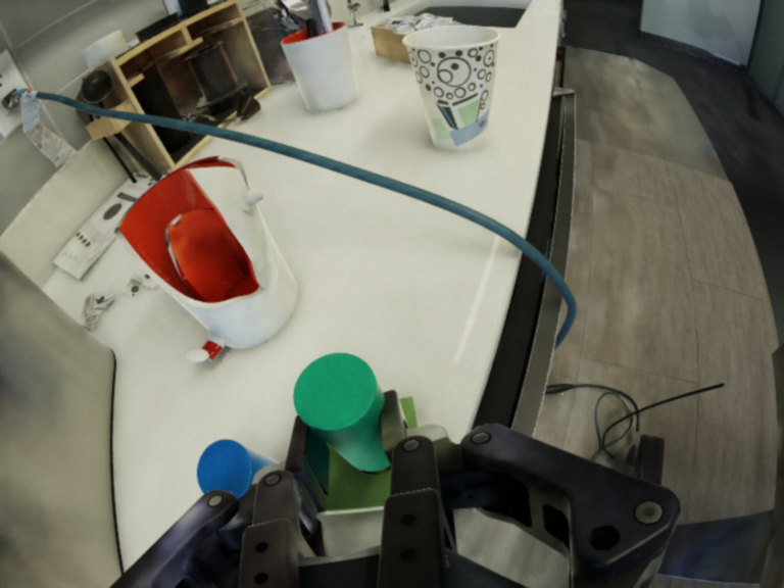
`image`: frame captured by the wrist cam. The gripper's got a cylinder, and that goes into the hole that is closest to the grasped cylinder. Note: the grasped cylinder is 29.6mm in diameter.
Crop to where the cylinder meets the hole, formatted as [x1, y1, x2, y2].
[290, 360, 430, 500]
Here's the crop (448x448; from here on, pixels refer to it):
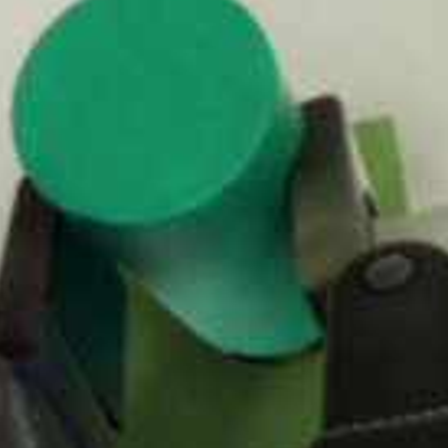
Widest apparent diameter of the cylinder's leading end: 196 px
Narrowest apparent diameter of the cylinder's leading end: 181 px
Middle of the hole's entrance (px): (274, 269)
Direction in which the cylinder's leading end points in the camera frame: [0.18, 0.64, 0.75]
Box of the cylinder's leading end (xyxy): [169, 172, 363, 357]

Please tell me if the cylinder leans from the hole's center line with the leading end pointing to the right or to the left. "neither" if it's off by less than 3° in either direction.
neither
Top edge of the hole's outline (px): (275, 177)

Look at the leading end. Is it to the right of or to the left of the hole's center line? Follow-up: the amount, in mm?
0.1 mm left

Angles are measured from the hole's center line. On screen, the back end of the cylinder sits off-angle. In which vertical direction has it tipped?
Up

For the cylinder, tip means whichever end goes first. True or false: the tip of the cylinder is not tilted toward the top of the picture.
True
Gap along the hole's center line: 6.0 mm
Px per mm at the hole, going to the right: 6.4
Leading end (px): (265, 262)
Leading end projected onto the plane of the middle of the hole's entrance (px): (273, 271)

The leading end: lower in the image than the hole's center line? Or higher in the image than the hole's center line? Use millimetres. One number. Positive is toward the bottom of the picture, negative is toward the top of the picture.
0.3
